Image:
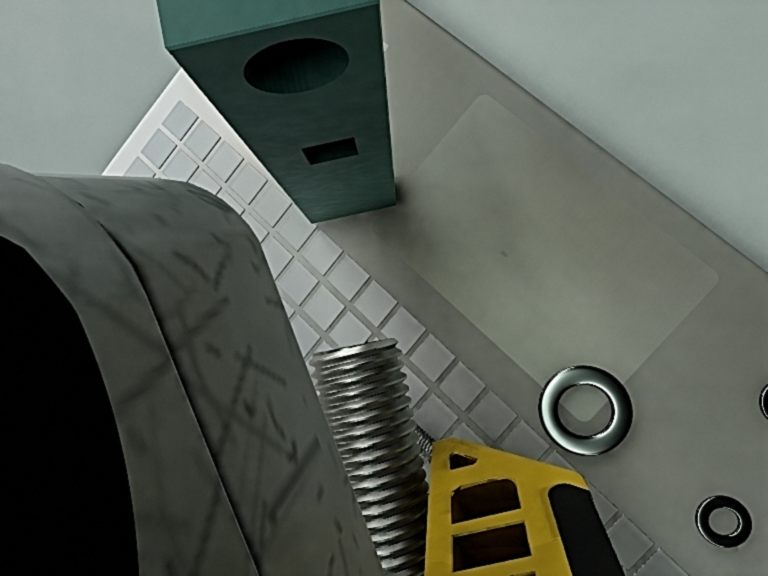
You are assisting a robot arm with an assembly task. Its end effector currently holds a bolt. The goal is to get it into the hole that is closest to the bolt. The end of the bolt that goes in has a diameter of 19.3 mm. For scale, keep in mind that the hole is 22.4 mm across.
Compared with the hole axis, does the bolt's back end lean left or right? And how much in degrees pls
1° left

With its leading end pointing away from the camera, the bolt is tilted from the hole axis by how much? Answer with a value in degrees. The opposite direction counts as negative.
-1

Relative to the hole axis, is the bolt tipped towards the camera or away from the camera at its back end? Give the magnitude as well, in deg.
1° away

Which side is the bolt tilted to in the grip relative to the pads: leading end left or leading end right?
Right

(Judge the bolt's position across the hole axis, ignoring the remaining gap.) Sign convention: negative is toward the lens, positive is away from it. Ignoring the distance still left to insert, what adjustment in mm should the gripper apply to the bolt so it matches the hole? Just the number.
-2.8

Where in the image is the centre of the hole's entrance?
(297, 68)

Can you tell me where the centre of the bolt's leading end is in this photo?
(352, 345)

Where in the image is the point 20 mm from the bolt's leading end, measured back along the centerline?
(371, 442)

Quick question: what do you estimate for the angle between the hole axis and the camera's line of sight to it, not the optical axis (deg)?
62

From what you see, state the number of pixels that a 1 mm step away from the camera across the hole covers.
2.4

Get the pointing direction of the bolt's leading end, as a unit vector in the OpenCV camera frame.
[-0.19, -0.98, 0.08]

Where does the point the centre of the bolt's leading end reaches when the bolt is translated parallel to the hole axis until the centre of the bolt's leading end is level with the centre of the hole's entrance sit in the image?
(297, 74)

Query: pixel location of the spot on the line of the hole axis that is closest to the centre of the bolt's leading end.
(354, 344)
